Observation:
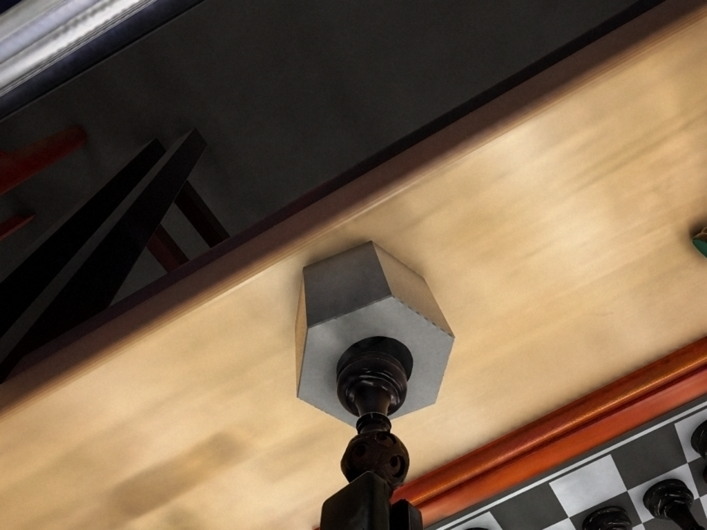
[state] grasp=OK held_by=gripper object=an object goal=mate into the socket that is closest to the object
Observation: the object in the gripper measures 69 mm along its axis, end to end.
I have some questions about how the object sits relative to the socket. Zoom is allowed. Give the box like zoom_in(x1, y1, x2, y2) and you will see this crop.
zoom_in(280, 300, 470, 490)
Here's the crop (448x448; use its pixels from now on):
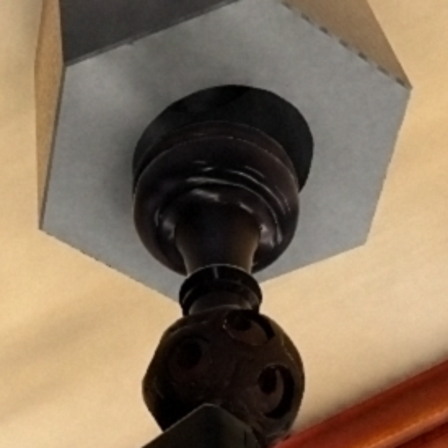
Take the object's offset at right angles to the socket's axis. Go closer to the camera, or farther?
Closer.
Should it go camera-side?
Yes.
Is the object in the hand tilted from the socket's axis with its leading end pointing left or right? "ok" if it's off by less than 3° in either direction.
Right
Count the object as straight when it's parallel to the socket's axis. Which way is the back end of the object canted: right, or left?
It's canted left.
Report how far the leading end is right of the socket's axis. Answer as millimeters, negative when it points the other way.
-2.5
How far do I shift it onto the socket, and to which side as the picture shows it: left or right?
2.5 mm to the right
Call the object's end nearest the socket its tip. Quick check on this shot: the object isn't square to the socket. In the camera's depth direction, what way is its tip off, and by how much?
Away from the camera, 2°
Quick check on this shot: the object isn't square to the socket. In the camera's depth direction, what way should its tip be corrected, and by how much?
Toward the camera, 2°
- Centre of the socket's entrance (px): (224,161)
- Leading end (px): (215,184)
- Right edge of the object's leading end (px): (296,170)
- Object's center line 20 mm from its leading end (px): (217,266)
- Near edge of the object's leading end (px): (199,117)
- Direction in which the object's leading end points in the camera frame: [0.01, -0.44, 0.90]
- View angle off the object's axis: 39°
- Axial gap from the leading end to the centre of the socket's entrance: 1.9 mm
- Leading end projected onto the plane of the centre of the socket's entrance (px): (213,177)
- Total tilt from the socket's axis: 8°
